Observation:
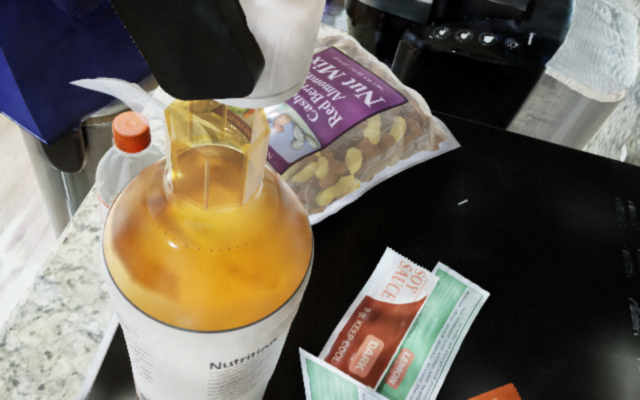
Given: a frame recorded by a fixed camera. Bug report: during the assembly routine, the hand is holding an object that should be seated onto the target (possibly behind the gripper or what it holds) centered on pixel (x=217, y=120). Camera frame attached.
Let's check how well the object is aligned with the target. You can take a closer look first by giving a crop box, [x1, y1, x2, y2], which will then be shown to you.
[140, 0, 380, 240]
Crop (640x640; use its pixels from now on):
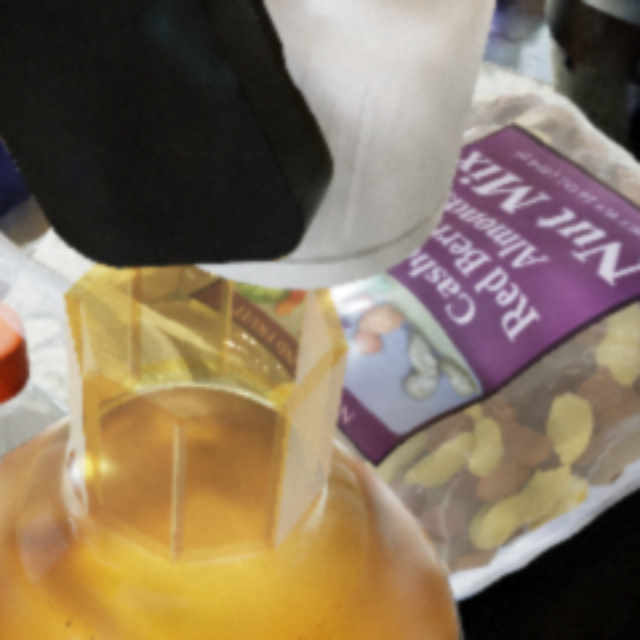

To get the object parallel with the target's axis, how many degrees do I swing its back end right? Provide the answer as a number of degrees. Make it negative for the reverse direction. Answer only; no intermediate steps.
-1

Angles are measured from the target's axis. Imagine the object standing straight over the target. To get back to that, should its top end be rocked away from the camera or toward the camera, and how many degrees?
Away from the camera, 3 degrees.

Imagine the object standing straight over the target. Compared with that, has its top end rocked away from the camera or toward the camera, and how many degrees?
Toward the camera, 3 degrees.

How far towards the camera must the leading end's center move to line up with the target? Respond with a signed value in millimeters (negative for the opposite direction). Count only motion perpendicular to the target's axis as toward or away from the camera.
+7.4

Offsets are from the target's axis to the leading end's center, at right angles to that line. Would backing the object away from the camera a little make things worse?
Yes

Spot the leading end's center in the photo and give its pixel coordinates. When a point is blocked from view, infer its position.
(279,154)

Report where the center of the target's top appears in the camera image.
(207,320)

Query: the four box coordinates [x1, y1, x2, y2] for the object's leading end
[99, 33, 450, 289]

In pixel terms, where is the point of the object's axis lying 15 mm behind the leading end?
(297,14)

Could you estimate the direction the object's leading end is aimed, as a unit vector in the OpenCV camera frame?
[-0.20, 0.54, 0.82]

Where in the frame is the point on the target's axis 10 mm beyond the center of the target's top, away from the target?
(212,239)

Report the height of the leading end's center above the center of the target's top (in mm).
13.7 mm

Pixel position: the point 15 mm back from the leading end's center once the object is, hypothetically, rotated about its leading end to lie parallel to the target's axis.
(293,8)

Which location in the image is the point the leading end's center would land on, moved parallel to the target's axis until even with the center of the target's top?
(268,267)
